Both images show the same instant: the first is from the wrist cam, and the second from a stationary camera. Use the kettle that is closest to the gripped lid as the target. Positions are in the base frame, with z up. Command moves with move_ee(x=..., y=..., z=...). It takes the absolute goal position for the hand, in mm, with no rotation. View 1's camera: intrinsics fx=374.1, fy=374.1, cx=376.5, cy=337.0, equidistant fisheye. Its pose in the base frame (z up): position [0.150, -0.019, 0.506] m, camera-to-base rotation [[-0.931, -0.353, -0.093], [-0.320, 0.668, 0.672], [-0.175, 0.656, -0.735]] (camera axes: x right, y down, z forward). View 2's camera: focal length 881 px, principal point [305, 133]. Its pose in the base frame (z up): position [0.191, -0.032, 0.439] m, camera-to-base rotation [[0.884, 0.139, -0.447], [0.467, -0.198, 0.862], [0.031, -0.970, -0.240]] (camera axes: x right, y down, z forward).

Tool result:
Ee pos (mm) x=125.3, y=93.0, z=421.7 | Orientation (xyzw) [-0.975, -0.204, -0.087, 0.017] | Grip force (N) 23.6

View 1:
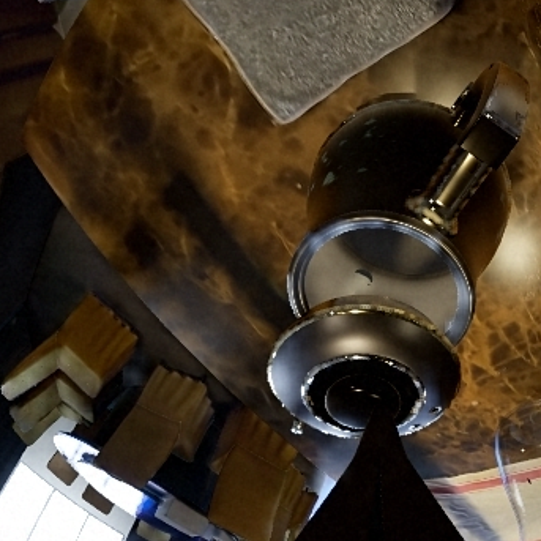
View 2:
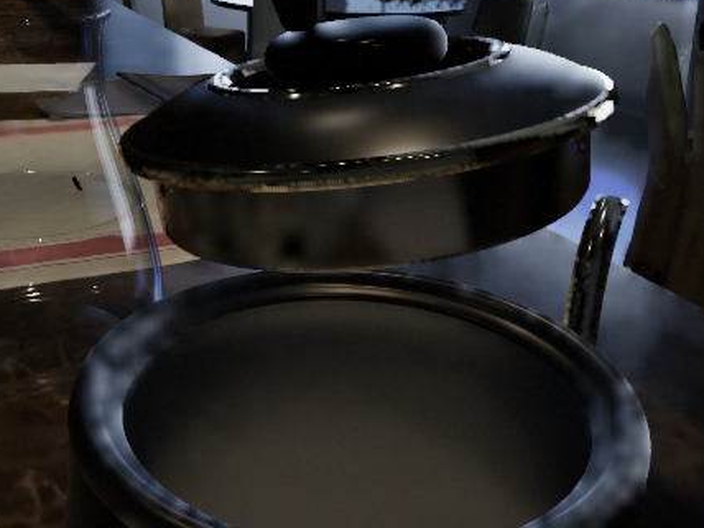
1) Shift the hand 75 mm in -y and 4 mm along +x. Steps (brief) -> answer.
Now at x=125.3, y=93.0, z=421.7
Move by x=4.0, y=-75.0, z=0.0
x: 125.3 + 4.0 = 129.3
y: 93.0 - 75.0 = 18.0
z: 421.7 + 0.0 = 421.7
=> move_ee(x=129.3, y=18.0, z=421.7)
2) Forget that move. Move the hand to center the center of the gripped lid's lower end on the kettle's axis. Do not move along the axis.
move_ee(x=127.9, y=84.1, z=421.7)
